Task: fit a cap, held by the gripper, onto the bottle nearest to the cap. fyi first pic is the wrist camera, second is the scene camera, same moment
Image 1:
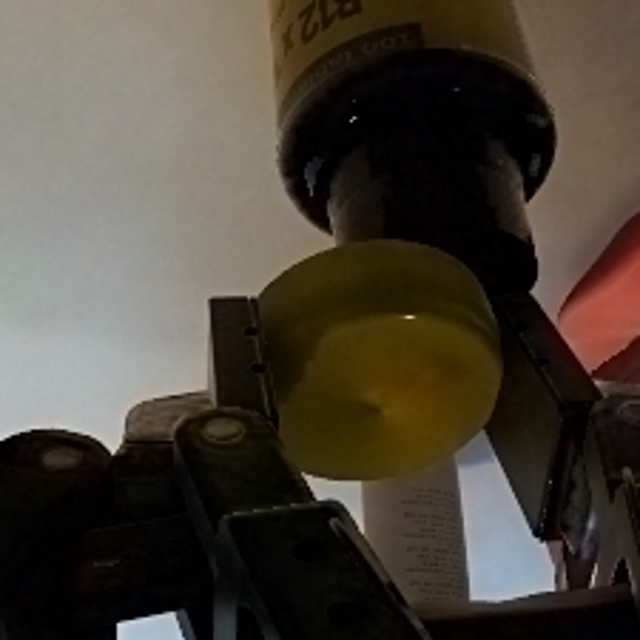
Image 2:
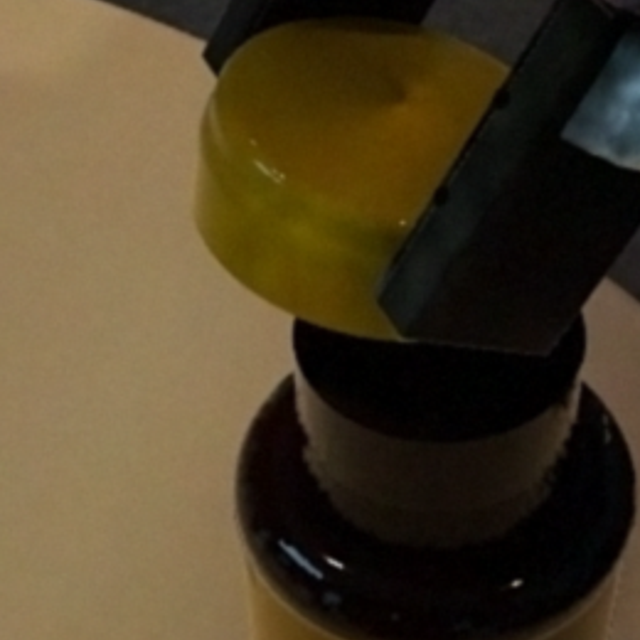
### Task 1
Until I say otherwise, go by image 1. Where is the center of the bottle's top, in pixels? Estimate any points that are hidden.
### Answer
(439, 285)
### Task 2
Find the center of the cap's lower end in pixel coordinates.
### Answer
(365, 336)
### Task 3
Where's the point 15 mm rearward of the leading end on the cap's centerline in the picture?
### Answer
(380, 408)
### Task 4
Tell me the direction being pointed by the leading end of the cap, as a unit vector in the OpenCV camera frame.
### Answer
[0.02, -0.60, 0.80]
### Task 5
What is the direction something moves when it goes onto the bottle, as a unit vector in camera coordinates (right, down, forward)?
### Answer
[0.05, -0.78, 0.63]
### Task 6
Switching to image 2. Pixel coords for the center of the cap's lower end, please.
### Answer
(365, 218)
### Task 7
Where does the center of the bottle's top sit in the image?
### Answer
(438, 330)
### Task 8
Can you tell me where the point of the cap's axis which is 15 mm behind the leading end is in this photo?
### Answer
(397, 108)
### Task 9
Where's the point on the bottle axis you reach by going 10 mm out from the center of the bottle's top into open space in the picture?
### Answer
(440, 265)
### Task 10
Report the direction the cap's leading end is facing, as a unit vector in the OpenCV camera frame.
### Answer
[-0.17, 0.68, 0.71]
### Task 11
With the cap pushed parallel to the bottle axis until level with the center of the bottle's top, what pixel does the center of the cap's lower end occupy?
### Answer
(366, 270)
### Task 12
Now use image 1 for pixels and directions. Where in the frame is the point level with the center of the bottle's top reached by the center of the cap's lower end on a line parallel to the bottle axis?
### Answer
(361, 294)
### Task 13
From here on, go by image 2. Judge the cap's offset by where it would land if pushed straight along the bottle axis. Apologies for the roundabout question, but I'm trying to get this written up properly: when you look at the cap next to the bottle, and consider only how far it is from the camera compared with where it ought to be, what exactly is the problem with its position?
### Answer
It's too far from the camera
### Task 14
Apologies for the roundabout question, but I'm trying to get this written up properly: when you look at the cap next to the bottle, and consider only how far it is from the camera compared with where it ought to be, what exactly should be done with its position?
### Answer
Move it closer to the camera
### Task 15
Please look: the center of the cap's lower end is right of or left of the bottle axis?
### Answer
left
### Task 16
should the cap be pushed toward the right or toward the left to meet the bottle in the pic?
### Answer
toward the right
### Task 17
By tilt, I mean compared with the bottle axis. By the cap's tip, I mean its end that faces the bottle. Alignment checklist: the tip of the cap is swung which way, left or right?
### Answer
left
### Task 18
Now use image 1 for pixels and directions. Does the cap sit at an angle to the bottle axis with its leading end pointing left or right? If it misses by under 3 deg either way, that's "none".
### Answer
left
